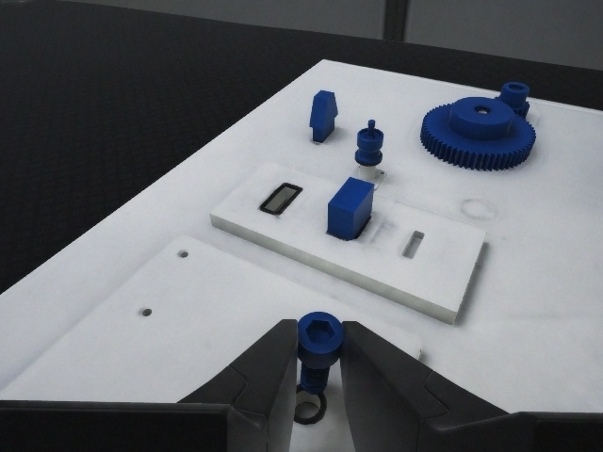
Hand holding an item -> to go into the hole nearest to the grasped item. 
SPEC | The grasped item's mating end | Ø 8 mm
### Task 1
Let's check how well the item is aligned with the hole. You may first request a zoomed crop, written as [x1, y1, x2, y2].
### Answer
[230, 300, 370, 440]
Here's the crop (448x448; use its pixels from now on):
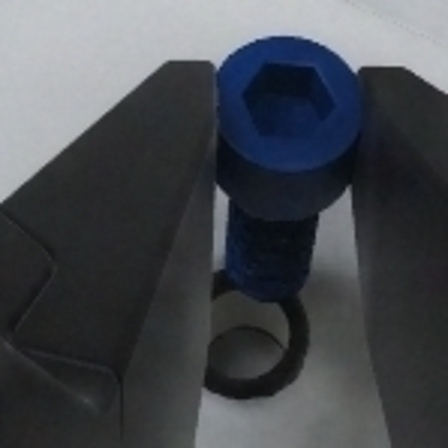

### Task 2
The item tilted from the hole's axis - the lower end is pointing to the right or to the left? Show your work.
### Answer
Lower end at [266, 263]
20 mm back along its center line: [281, 151]
If it were straight, that would be at [264, 150]
The difference has a component of 17.0 px to the right
At about 11.92 px/mm, that's 17.0 / 11.92 = 1.4 mm
Its top leans asin(1.4 / 20) = 4° that way, so its lower end points to the left
Answer: Left

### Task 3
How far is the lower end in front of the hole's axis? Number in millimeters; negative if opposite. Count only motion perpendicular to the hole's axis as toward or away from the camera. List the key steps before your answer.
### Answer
Lower end at [266, 263], hole at [243, 331]
Gap along the axis ≈ 5.4 mm
Pushed straight in, it lands at [267, 289]
Its miss has a component of 40.9 px away from the viewer
Scale that way ≈ 10.35 px/mm
Offset = 40.9 / 10.35 = 4.0 mm
Answer: -4.0

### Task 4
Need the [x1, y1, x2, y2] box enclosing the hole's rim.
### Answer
[197, 285, 289, 379]

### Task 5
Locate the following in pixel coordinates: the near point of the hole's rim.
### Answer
[244, 379]

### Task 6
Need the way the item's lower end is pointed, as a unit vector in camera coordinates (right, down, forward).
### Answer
[-0.04, 0.73, 0.68]

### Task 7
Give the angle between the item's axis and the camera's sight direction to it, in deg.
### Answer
26°

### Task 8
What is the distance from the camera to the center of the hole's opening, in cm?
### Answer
13.5 cm

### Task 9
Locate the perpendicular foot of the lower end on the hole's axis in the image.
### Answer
[241, 305]
